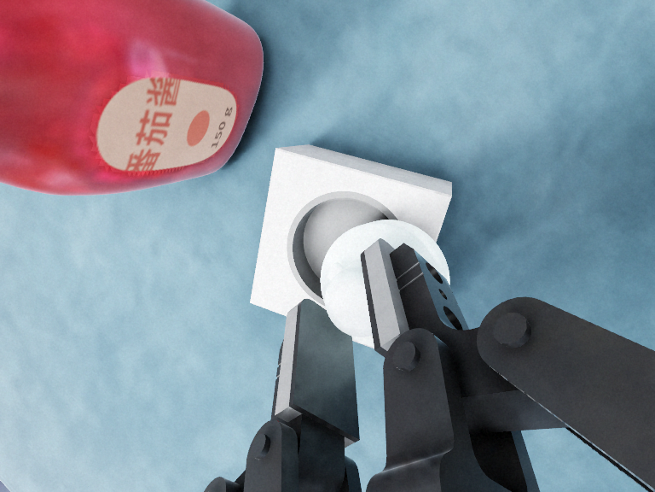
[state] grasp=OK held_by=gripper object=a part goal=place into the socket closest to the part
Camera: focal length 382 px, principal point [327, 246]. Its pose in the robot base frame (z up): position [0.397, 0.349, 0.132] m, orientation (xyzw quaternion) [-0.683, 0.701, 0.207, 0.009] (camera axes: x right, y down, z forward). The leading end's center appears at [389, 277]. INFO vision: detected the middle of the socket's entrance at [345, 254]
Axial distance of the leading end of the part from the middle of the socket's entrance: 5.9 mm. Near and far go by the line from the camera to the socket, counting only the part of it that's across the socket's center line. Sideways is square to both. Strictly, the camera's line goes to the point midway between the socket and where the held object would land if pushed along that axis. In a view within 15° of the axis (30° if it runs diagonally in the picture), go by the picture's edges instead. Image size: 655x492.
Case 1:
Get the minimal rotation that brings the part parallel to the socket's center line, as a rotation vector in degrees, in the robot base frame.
[7, -8, 0]
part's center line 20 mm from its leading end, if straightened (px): [380, 300]

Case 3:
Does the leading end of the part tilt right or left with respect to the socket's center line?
right

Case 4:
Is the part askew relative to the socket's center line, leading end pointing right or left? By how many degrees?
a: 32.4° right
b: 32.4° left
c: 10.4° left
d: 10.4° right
d
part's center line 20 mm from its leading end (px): [371, 291]
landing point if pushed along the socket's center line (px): [391, 272]

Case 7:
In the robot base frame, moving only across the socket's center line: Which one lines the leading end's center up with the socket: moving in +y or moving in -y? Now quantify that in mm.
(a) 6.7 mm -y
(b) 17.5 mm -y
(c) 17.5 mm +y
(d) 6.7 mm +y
c

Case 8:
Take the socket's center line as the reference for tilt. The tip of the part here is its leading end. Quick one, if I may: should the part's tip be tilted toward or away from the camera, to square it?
Toward

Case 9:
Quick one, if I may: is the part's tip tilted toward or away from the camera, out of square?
Away
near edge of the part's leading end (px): [421, 229]
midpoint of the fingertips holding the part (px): [356, 307]
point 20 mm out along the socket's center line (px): [330, 272]
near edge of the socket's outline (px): [373, 206]
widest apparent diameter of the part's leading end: 118 px
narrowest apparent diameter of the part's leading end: 109 px
